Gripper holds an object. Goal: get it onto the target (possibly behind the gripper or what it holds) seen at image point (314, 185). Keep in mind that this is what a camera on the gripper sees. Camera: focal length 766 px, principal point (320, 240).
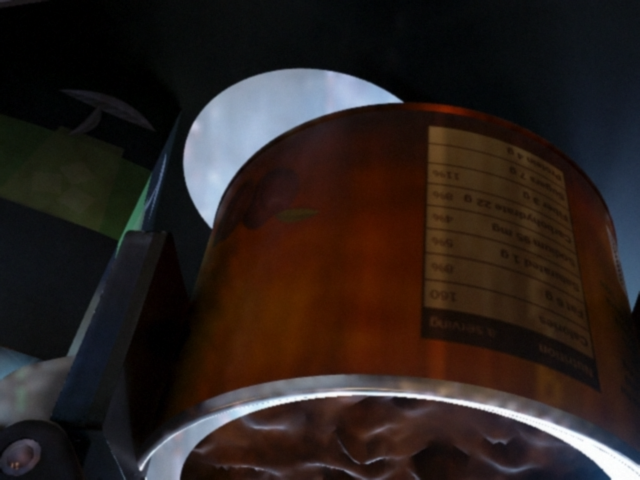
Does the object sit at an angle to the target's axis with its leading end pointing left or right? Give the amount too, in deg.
Left, 0.5°
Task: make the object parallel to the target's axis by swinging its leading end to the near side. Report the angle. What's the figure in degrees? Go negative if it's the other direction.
-1.0
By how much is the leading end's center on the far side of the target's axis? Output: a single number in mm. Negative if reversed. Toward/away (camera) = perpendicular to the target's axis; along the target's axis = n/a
-16
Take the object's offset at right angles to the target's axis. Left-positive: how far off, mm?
-25 mm
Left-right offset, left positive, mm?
-25 mm
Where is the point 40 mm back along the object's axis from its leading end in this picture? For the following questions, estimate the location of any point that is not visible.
(399, 429)
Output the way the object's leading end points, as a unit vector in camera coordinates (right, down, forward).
[0.12, -0.70, 0.70]
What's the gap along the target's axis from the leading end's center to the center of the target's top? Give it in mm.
41 mm
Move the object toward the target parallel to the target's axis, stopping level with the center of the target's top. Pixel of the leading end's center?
(414, 151)
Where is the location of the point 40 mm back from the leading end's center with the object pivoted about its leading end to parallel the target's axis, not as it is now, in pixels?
(397, 426)
